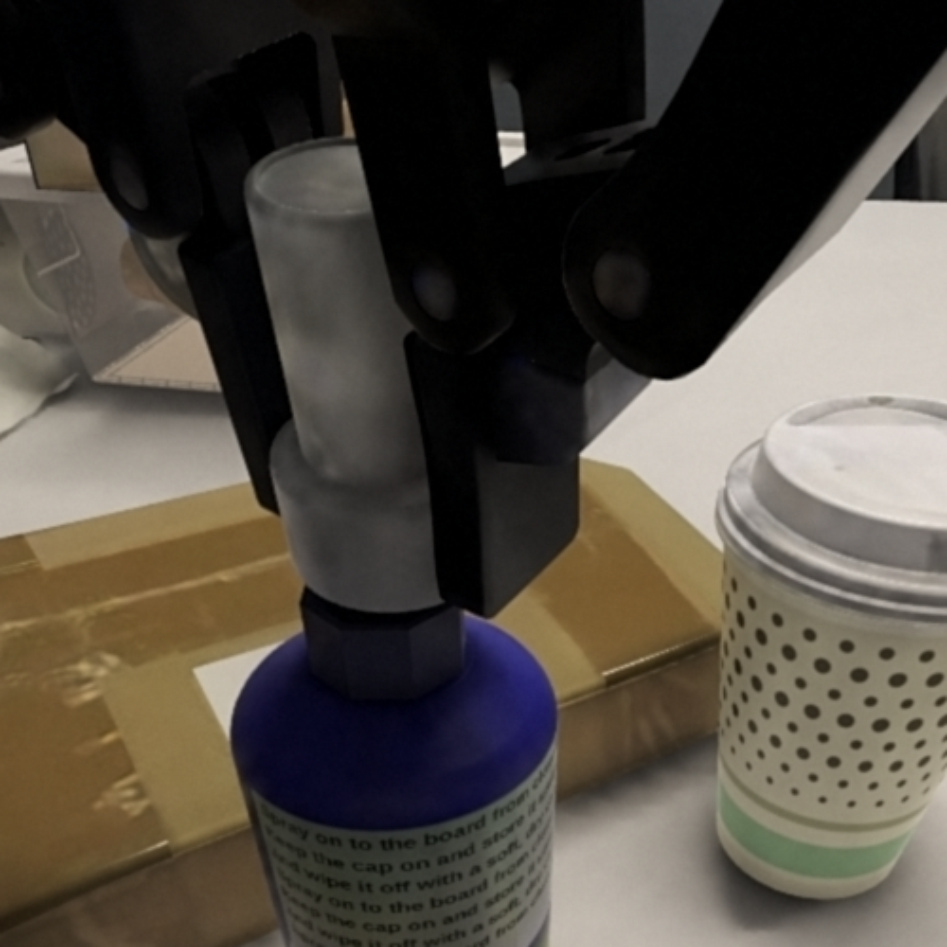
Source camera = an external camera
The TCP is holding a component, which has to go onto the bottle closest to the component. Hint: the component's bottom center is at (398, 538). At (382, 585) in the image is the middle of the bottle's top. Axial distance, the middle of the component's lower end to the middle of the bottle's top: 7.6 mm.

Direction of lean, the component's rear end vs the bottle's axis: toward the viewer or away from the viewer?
Toward

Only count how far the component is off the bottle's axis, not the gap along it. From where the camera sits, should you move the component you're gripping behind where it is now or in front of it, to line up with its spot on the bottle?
Behind

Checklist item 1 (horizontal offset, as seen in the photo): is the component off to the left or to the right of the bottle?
Right

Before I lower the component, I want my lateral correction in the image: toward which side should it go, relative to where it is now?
The left.

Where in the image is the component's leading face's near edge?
(408, 613)

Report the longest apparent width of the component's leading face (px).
215

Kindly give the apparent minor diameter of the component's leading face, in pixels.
141

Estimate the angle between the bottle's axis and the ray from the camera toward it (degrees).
59

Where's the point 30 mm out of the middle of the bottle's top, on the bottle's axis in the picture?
(357, 370)

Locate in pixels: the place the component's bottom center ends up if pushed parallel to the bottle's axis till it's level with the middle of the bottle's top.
(403, 587)
